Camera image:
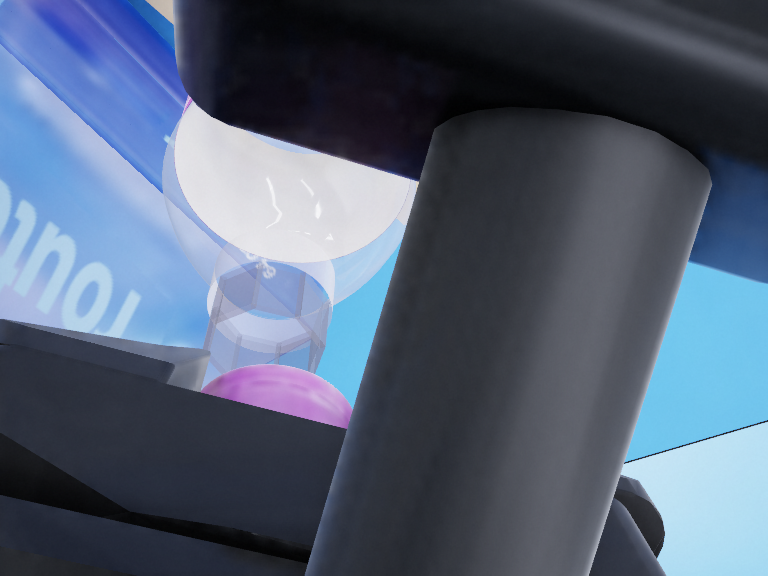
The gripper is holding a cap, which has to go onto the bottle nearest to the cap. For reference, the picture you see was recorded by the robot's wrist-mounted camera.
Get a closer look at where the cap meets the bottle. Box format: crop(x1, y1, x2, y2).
crop(170, 210, 500, 540)
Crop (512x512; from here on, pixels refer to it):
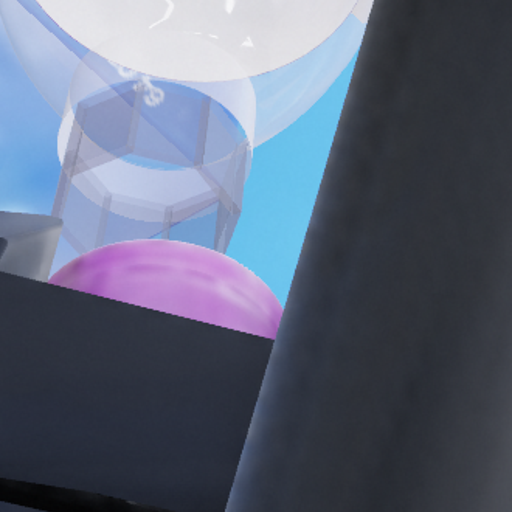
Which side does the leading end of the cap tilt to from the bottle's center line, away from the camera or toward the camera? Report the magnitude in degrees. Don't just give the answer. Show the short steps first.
If it were straight, the cap would be seen about 50° from end-on
It's seen about 45° from end-on
Its back end leans 50 - 45 = 5° toward the camera, so its leading end points away from the camera
Answer: Away, 5°
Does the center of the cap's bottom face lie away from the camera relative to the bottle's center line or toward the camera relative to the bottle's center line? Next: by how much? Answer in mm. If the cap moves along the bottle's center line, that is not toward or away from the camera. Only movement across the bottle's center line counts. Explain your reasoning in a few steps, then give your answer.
Leading end at (160, 334), bottle at (145, 216)
Gap along the axis ≈ 20.7 mm
Pushed straight on, it lands at (177, 209)
Its miss has a component of 12.0 px toward the camera
Scale that way ≈ 5.5 px/mm
Offset = 12.0 / 5.5 = 2.2 mm
Answer: Toward, 2.2 mm
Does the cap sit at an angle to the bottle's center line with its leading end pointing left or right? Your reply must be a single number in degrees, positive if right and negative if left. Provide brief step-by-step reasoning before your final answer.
Leading end at (160, 334)
10 mm back along its center line: (152, 399)
If it were straight, that would be at (151, 404)
The difference has a component of 0.0 px left
At about 9.04 px/mm, that's 0.0 / 9.04 = 0.0 mm
Its back end leans asin(0.0 / 10) = 0° that way
Answer: 0
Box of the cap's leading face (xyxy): [30, 237, 289, 422]
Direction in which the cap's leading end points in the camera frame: [0.00, -0.60, 0.80]
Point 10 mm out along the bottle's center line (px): (135, 274)
